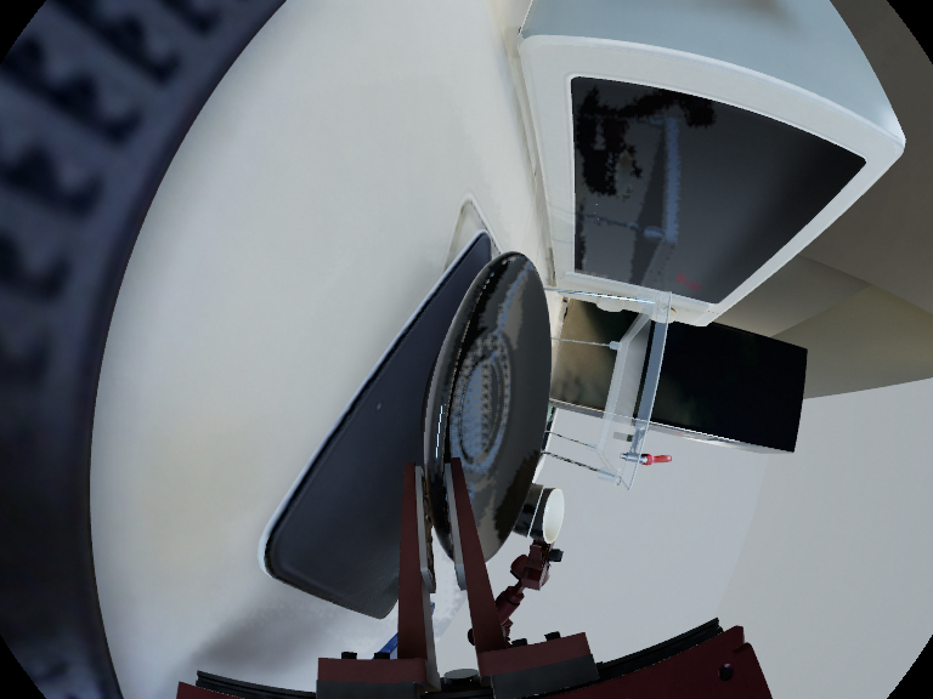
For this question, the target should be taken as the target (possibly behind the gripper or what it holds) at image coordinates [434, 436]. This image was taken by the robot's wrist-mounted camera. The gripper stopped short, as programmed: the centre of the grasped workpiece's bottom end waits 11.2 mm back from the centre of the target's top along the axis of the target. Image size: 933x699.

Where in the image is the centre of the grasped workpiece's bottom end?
[464, 405]
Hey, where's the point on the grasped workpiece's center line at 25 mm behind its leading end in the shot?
[510, 412]
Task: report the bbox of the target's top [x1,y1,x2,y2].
[252, 220, 494, 623]
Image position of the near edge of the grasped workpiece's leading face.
[424, 390]
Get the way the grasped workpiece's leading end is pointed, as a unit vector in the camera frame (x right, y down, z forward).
[-0.90, -0.08, 0.42]
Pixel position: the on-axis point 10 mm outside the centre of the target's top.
[452, 441]
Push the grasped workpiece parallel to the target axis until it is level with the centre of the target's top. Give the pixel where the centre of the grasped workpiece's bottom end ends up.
[444, 400]
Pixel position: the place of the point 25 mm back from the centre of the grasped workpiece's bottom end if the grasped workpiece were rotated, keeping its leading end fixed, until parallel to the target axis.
[511, 418]
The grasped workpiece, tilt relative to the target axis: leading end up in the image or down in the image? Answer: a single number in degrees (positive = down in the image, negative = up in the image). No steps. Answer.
5
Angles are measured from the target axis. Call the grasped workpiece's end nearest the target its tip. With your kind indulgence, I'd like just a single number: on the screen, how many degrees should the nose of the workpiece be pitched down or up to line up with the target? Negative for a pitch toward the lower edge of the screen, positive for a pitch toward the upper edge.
+5°
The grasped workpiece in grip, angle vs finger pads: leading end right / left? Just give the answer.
left
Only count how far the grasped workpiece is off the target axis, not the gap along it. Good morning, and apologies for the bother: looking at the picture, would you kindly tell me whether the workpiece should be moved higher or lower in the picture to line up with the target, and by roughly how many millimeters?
Lower, by 19.6 mm
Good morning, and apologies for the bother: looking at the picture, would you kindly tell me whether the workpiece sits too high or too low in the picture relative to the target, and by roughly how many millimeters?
Too high, by 19.6 mm
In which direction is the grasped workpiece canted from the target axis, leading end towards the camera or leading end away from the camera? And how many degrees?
away, 9°
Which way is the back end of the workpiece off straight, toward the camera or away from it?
Toward the camera, by 9°.
